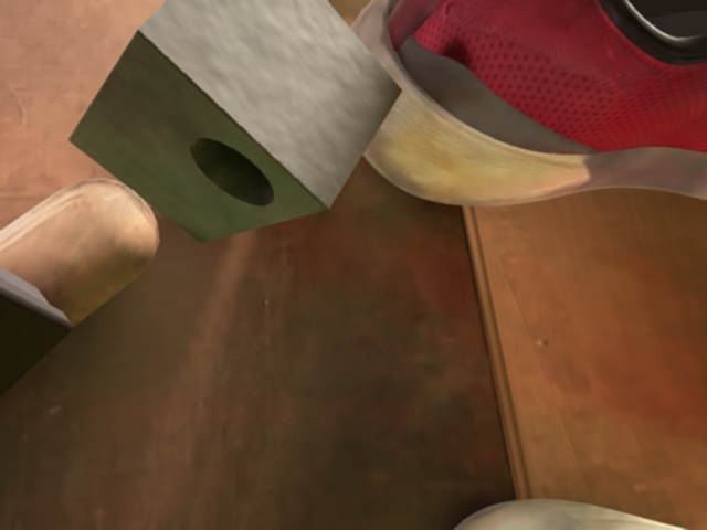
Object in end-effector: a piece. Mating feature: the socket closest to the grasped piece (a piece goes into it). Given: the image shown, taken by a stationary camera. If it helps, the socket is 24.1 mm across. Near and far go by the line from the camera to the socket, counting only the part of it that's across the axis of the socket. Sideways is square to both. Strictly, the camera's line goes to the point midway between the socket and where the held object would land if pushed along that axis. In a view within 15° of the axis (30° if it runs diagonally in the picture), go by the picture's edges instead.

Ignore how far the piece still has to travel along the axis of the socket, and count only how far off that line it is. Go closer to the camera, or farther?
Farther.
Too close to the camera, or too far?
Too close.
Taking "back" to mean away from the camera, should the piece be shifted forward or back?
back
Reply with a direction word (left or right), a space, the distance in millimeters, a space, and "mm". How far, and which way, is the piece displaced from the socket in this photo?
left 12 mm
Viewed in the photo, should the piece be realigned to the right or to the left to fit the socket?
Right
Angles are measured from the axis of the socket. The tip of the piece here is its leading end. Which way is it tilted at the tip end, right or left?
right
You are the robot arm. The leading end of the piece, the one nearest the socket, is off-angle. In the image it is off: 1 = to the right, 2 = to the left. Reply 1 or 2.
1
